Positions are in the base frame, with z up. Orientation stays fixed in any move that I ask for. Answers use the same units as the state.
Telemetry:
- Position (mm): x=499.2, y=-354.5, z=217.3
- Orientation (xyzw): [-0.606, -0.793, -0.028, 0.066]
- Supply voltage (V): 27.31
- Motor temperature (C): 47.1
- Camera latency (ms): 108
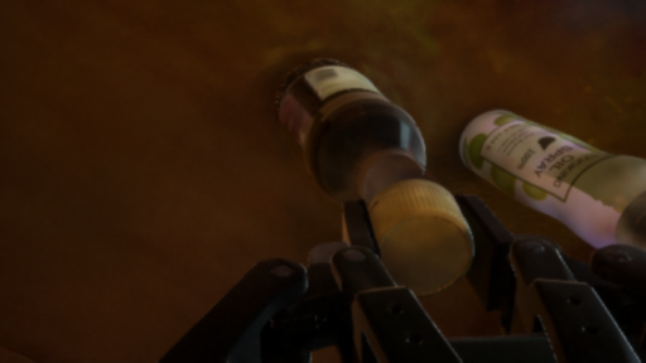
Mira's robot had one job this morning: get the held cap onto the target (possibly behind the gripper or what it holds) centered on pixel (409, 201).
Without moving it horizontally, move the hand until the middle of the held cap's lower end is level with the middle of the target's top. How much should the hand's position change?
x=0.0, y=0.0, z=-14.4
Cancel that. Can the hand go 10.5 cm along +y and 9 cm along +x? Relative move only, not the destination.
x=90.0, y=105.0, z=0.0
